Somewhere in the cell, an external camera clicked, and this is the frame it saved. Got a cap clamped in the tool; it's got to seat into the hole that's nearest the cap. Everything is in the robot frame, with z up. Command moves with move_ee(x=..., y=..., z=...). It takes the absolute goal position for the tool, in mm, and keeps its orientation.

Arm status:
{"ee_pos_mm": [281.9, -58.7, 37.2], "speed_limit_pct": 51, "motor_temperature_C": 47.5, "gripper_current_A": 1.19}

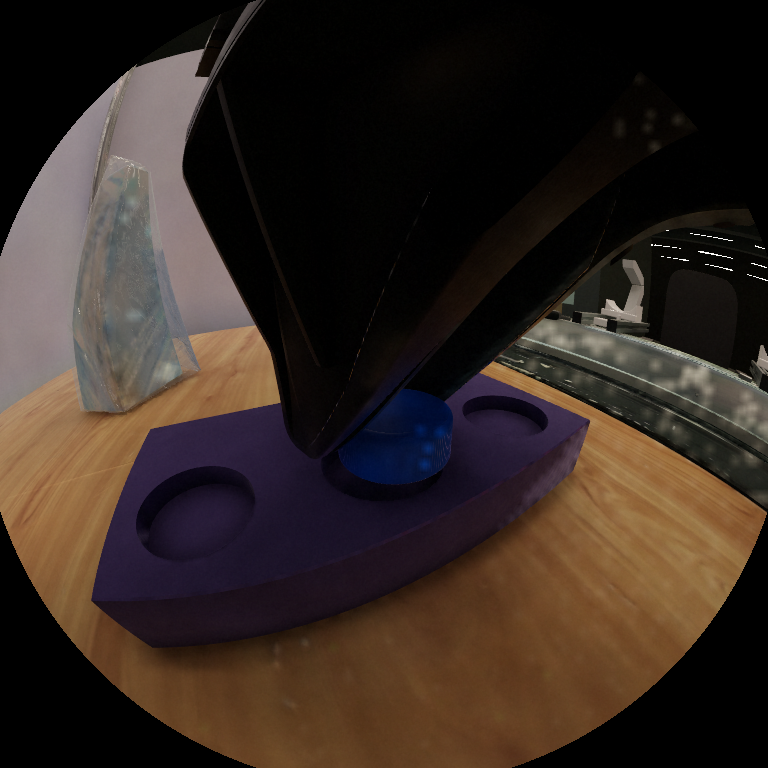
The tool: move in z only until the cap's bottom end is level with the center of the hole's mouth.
move_ee(x=281.9, y=-58.7, z=31.3)
